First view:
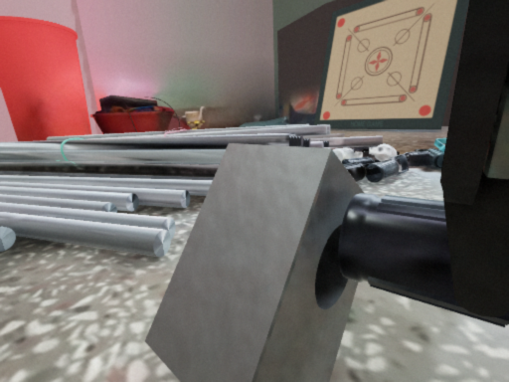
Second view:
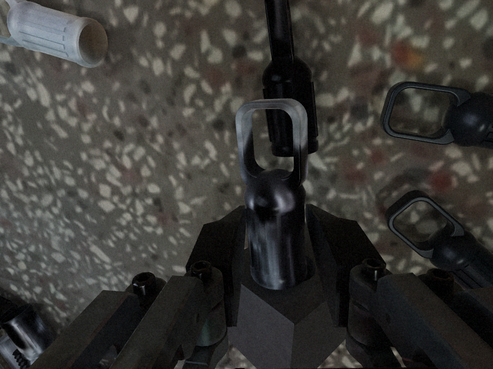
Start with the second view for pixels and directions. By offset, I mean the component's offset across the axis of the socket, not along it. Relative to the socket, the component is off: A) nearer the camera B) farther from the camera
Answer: A

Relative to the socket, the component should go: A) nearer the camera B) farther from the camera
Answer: B

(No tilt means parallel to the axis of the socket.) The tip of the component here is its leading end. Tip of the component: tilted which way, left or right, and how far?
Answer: 5° to the right

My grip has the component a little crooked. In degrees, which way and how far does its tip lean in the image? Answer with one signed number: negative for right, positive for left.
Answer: -5°

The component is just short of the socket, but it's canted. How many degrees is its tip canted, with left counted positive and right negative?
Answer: -5°

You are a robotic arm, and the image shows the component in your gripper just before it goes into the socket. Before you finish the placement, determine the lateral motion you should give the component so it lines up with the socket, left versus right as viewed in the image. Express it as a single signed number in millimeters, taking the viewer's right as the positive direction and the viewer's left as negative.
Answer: +4.5 mm

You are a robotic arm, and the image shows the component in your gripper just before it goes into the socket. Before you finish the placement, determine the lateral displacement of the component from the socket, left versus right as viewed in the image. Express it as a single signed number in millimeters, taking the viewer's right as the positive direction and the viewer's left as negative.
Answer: -4.5 mm
